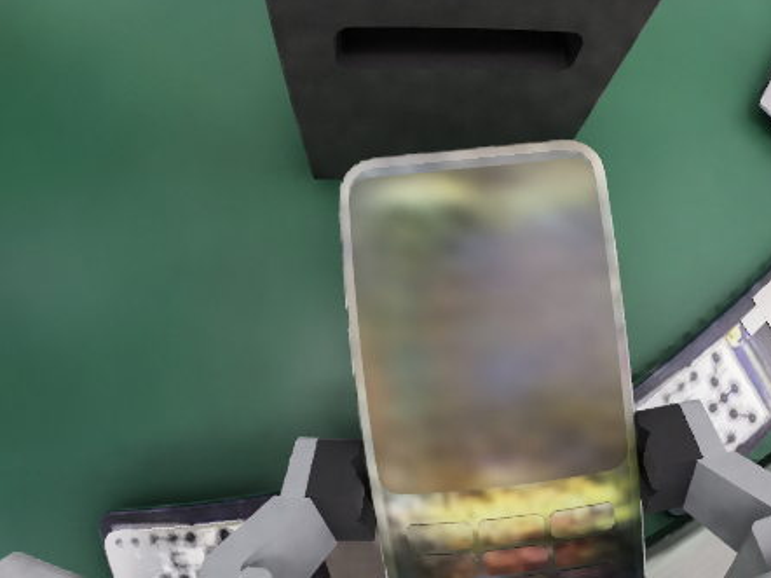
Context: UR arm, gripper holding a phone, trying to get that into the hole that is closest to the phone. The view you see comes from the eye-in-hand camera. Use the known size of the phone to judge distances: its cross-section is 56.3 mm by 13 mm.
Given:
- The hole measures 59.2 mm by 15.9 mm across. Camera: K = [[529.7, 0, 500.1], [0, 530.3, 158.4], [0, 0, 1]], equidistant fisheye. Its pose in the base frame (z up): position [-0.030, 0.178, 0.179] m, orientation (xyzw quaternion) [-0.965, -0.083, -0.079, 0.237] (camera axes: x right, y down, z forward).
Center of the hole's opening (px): [460, 49]
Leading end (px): [468, 152]
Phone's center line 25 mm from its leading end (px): [480, 268]
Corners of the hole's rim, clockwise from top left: [331, 27], [588, 33], [569, 71], [336, 69]
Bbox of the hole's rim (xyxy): [331, 27, 588, 71]
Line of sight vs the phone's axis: 75°
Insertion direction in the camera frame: [-0.11, -0.90, 0.43]
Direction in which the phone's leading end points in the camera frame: [-0.11, -0.97, 0.23]
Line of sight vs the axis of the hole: 52°
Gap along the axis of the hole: 26 mm
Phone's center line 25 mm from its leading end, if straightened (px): [479, 265]
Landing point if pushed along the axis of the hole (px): [459, 56]

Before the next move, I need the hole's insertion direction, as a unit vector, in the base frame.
[-0.24, 0.97, 0.00]

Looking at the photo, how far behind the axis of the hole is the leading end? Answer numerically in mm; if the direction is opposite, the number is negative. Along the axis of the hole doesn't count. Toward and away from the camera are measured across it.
3

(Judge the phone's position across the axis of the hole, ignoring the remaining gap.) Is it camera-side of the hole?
No.

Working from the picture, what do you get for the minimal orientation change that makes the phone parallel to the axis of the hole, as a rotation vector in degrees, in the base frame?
[-11, -3, -2]

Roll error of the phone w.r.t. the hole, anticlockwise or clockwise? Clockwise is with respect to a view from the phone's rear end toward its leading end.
Anticlockwise

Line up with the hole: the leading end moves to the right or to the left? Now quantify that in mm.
0 mm

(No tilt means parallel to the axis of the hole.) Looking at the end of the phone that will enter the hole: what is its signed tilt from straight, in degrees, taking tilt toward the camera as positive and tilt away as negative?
12°
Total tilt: 12°
